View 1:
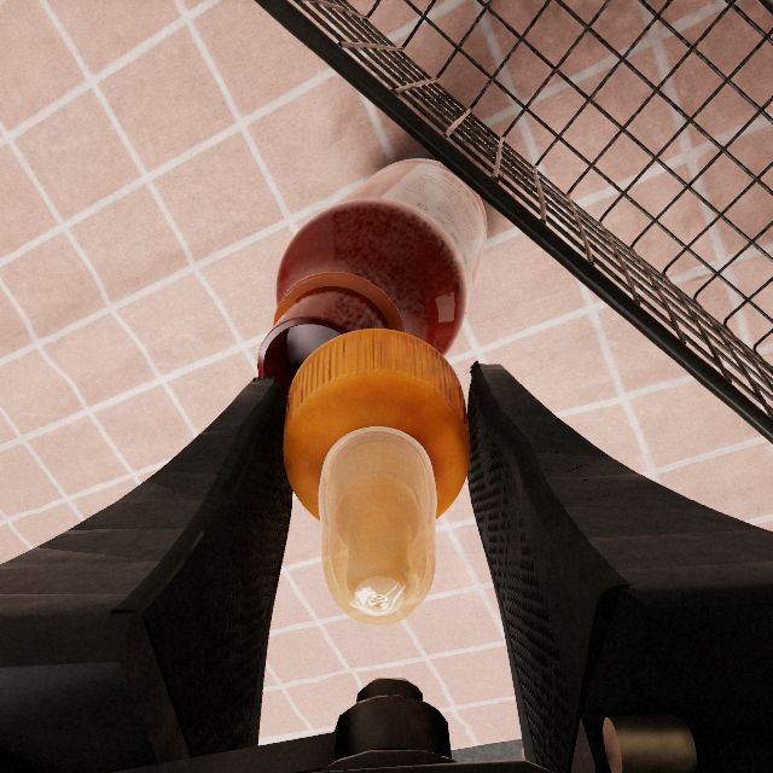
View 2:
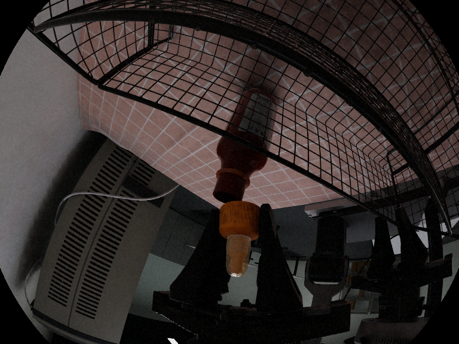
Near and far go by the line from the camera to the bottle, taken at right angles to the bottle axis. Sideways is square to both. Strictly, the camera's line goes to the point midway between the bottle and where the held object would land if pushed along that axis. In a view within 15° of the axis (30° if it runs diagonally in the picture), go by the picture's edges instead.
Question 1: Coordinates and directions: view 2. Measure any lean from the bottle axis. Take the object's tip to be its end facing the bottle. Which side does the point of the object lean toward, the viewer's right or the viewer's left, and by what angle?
The viewer's left, 9°
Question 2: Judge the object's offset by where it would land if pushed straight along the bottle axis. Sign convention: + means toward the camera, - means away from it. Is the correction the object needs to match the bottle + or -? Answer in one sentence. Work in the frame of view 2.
The correction is -.
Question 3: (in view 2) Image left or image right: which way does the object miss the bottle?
Image right
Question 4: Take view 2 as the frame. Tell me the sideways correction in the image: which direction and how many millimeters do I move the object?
Left, 13.7 mm
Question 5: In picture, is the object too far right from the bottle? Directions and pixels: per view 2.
Yes
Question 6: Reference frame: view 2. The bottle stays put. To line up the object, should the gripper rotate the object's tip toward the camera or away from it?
Rotate the tip 8° toward the camera.
